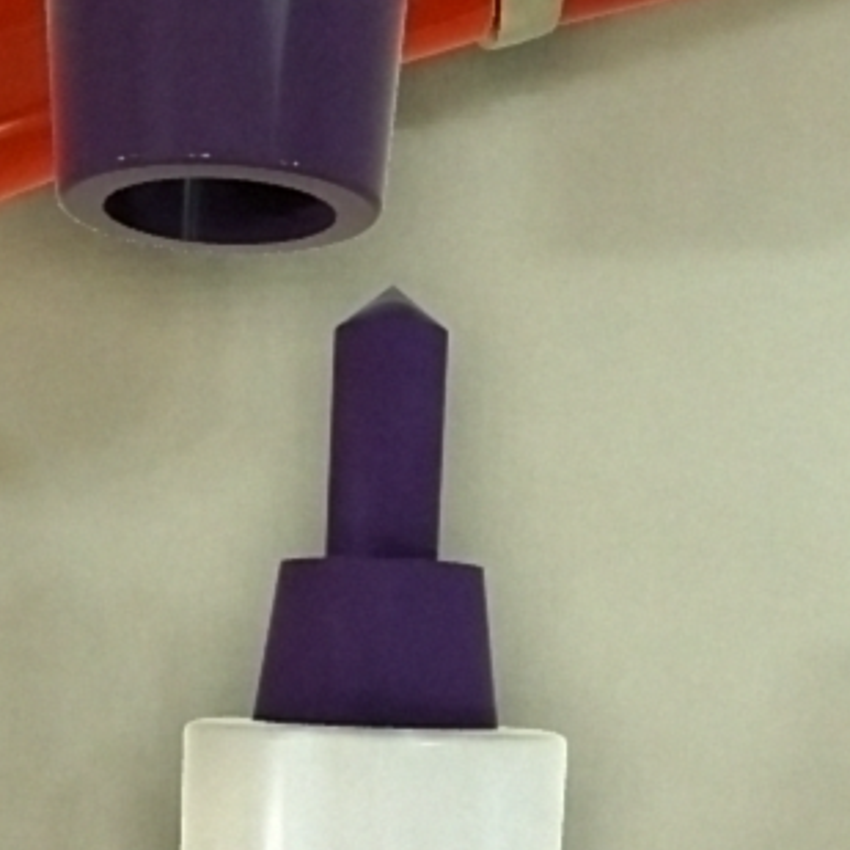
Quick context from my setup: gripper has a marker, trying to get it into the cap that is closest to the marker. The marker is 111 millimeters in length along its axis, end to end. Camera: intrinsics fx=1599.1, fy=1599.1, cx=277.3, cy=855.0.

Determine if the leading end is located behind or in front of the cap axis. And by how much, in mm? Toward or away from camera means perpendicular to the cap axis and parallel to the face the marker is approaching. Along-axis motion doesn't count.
in front, 8.0 mm
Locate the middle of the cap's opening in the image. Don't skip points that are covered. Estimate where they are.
(220, 213)
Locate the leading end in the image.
(393, 284)
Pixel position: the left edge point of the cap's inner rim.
(102, 209)
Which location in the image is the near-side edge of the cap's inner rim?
(215, 177)
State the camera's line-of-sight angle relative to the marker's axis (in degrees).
76°
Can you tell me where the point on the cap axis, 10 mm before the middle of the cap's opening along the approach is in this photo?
(213, 427)
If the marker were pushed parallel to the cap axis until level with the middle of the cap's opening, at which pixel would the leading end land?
(398, 166)
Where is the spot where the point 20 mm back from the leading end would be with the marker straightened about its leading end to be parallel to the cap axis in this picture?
(373, 747)
